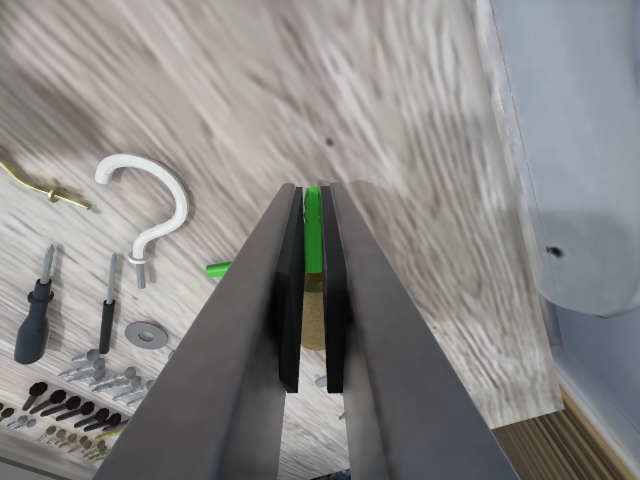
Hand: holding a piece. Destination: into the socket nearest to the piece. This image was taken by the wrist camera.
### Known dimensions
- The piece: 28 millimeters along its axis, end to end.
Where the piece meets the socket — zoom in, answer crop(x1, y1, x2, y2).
crop(220, 150, 390, 320)
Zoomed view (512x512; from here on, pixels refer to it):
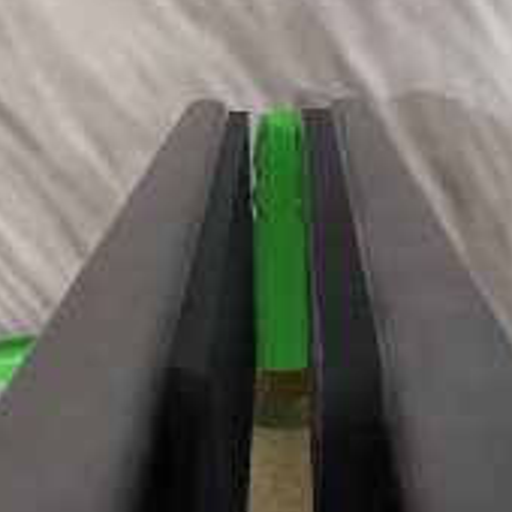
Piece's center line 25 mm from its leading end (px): [279, 141]
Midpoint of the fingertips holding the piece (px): [281, 229]
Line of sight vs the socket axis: 51 deg
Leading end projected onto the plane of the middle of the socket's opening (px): [286, 403]
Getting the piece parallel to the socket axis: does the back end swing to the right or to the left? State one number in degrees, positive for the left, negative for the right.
+1
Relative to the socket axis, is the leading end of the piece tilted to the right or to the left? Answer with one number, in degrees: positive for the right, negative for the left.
-1
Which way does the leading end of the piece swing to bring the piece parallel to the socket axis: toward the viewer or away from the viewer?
Away
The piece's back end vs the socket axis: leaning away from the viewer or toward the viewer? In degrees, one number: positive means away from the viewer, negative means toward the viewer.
+23
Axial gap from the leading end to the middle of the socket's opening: 6 mm
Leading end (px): [284, 363]
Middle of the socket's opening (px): [287, 380]
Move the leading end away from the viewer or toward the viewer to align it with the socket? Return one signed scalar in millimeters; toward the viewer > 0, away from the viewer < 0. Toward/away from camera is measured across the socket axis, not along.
-4
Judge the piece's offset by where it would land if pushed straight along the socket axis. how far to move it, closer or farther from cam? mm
farther, 4 mm
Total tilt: 23 deg
